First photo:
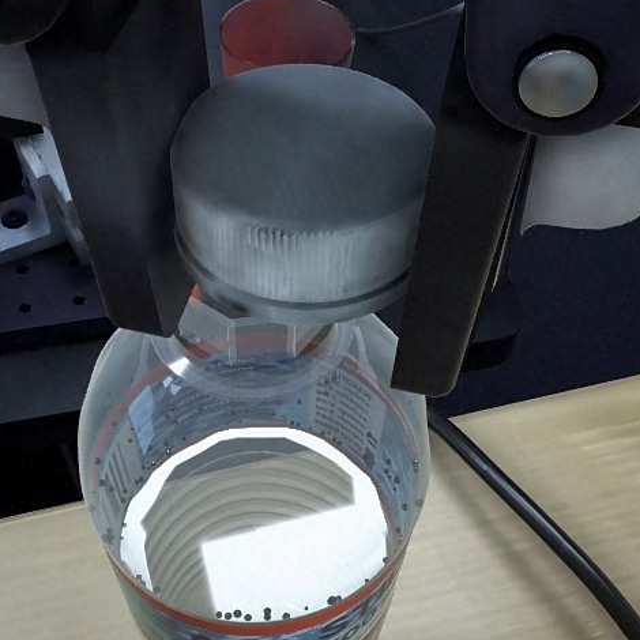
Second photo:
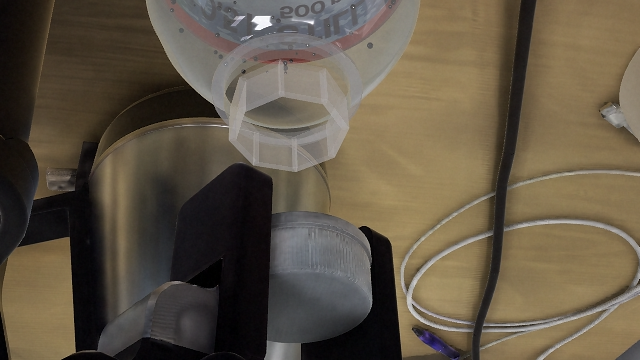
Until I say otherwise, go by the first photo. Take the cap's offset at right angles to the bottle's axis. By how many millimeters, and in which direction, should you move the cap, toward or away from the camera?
12 mm away from the camera
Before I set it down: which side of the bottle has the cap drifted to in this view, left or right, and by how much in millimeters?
Right, 7 millimeters
